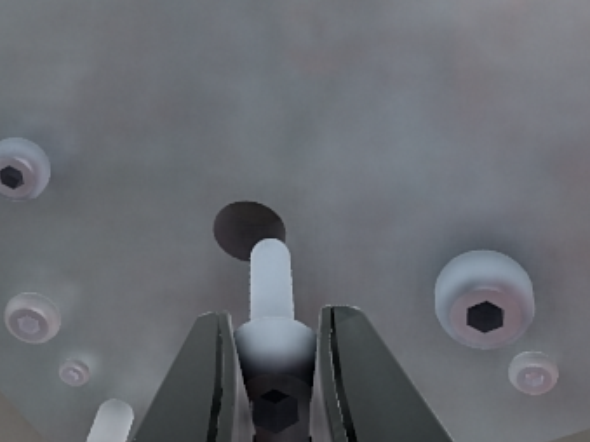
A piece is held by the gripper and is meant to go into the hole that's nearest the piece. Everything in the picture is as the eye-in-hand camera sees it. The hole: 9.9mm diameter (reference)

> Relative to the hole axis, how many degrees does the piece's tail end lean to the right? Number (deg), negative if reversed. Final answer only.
7
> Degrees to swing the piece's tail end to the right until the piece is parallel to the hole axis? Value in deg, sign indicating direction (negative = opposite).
-7
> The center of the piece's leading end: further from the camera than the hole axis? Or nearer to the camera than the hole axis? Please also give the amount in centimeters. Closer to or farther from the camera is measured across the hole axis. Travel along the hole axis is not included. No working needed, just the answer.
nearer, 0.4 cm
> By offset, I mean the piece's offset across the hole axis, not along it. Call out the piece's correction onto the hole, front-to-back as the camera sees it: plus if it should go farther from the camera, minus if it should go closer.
+4 mm
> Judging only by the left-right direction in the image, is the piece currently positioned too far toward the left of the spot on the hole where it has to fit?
No
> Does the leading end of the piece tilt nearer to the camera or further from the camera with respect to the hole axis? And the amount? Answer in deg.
further, 11°
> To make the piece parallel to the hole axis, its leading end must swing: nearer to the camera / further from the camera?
nearer
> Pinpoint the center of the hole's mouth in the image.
x=249, y=232
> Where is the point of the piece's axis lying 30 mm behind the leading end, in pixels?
x=274, y=402
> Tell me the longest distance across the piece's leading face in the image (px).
40 px
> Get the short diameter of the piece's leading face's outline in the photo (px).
35 px
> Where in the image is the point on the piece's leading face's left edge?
x=250, y=250
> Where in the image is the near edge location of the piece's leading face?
x=274, y=236
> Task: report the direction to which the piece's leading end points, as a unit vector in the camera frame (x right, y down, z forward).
[-0.01, -0.32, 0.95]
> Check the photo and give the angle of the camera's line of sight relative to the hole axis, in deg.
37°
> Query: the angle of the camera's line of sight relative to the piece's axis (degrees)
28°
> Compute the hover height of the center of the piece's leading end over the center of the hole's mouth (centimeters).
0.8 cm
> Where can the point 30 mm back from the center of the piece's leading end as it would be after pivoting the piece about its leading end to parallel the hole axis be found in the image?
x=227, y=437
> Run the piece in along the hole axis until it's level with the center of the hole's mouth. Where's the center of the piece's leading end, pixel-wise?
x=279, y=215
